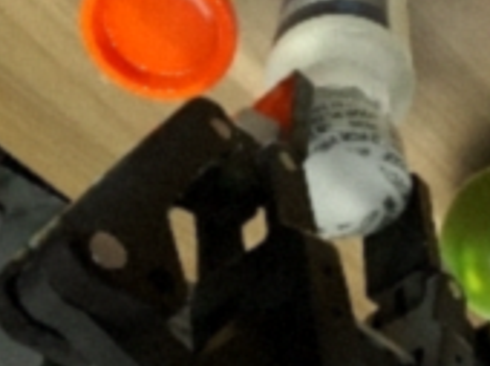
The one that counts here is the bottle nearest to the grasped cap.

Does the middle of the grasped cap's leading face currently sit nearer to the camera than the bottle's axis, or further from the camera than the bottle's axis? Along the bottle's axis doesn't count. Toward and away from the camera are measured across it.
Further
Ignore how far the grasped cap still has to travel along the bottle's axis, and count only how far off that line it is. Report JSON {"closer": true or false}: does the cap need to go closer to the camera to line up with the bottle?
{"closer": true}
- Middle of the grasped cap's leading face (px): [336, 149]
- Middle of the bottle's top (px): [336, 129]
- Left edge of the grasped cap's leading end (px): [269, 145]
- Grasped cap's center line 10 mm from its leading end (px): [335, 172]
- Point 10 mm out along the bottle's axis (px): [335, 152]
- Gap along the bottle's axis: 2.5 mm
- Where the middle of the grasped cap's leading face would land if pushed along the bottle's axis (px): [336, 143]
